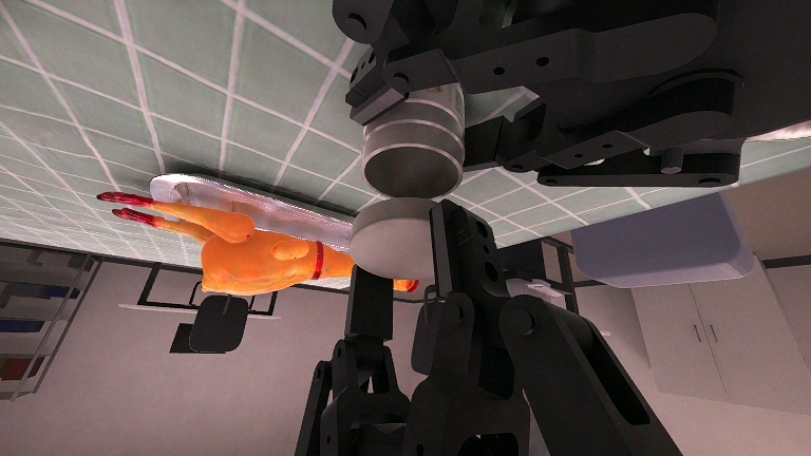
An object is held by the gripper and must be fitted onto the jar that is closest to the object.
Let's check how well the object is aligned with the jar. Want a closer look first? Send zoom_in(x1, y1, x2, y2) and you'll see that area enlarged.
zoom_in(300, 90, 510, 300)
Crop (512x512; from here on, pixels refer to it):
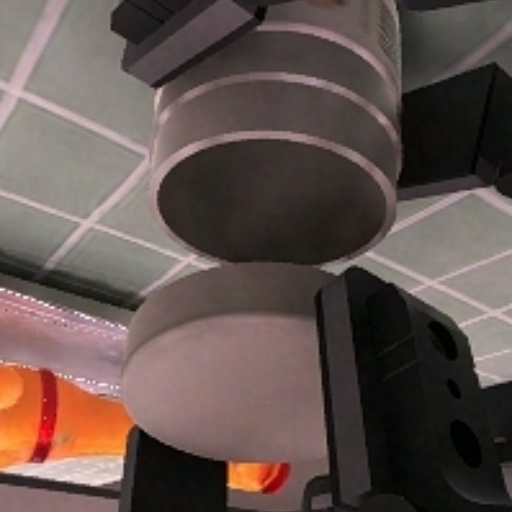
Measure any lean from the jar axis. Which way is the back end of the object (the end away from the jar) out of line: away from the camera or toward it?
Toward it
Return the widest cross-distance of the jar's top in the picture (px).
250 px
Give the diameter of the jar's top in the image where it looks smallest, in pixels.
140 px
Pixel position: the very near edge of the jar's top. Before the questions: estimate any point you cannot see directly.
[276, 130]
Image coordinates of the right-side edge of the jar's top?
[395, 221]
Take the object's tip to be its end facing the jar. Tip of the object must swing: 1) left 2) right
2
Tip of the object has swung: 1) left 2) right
1
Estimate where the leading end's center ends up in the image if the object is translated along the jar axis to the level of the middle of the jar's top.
[268, 257]
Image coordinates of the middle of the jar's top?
[271, 214]
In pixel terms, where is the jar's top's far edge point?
[267, 273]
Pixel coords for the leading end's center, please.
[262, 353]
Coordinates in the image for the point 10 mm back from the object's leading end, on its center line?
[262, 397]
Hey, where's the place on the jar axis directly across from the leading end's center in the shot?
[265, 320]
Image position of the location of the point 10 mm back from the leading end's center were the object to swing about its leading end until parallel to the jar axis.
[260, 402]
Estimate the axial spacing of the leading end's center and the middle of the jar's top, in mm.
21 mm
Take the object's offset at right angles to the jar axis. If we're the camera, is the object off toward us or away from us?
away from us
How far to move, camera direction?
16 mm toward the camera.
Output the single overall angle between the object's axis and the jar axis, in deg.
15°
